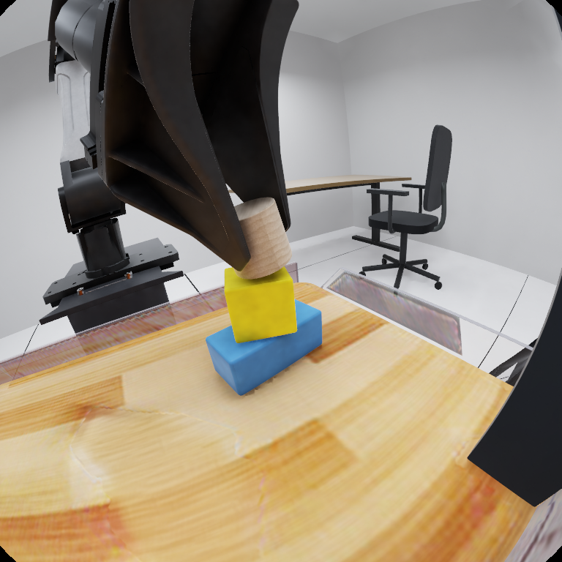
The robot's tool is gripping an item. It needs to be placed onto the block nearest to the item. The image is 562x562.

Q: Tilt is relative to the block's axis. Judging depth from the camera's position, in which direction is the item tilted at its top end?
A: Toward the camera's position
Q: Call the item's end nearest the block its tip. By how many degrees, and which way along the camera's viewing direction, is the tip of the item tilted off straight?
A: 6° away from the camera
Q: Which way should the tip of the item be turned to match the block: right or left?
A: Left
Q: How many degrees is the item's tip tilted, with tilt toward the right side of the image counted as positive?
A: 13°
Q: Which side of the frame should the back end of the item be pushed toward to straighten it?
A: Right
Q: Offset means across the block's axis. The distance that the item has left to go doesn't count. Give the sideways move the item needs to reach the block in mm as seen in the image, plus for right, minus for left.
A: -5.0 mm
